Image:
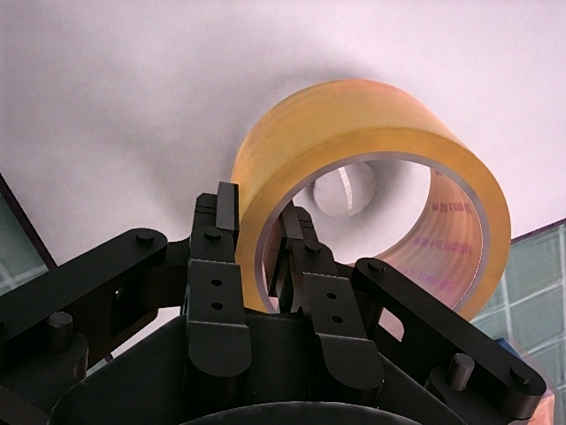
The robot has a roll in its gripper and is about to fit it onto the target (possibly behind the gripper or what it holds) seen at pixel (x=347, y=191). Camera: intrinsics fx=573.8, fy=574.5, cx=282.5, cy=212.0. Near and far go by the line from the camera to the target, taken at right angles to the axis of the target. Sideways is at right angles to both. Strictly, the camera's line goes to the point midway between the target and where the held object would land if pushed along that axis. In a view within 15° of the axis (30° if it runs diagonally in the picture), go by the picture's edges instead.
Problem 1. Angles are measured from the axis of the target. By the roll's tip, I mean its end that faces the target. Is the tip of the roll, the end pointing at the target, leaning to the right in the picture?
Yes

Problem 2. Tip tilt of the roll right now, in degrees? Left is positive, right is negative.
-7.2°

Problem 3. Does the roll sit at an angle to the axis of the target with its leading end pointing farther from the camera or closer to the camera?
farther

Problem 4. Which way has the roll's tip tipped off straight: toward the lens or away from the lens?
Away from the lens, by 5.6°.

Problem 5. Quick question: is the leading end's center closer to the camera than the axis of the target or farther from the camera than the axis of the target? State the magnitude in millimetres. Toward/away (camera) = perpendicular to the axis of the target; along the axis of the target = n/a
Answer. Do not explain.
closer, 9 mm
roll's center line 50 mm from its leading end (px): (369, 252)
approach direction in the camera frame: [-0.24, -0.46, 0.85]
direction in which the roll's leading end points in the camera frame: [-0.09, -0.47, 0.88]
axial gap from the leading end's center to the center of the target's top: 11 mm
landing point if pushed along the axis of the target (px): (334, 178)
